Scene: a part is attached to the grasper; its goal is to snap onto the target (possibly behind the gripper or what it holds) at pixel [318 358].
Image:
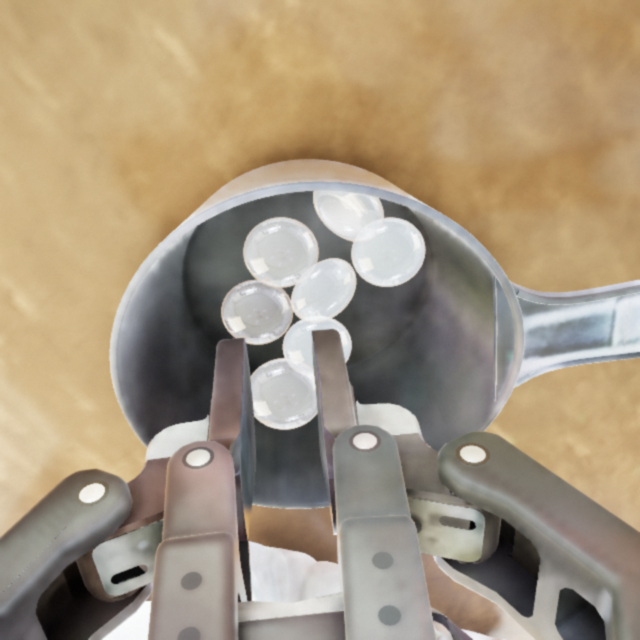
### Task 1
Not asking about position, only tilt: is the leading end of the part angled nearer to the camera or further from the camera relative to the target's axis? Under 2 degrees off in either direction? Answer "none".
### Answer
Further

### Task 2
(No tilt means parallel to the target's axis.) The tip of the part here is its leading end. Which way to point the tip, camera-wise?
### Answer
Toward the camera.

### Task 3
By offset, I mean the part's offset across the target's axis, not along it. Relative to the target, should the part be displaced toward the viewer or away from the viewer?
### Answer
Away from the viewer

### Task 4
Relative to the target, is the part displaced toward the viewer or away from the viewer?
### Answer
Toward the viewer

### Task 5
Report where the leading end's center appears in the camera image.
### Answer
(284, 387)

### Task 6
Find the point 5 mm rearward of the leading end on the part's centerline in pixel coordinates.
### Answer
(285, 397)

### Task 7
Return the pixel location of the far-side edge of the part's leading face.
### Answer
(287, 417)

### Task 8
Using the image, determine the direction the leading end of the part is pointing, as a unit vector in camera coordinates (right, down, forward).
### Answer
[-0.07, -0.43, 0.90]

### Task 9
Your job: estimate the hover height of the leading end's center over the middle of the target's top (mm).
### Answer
16.3

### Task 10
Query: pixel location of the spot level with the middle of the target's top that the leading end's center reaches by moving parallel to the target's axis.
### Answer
(282, 349)
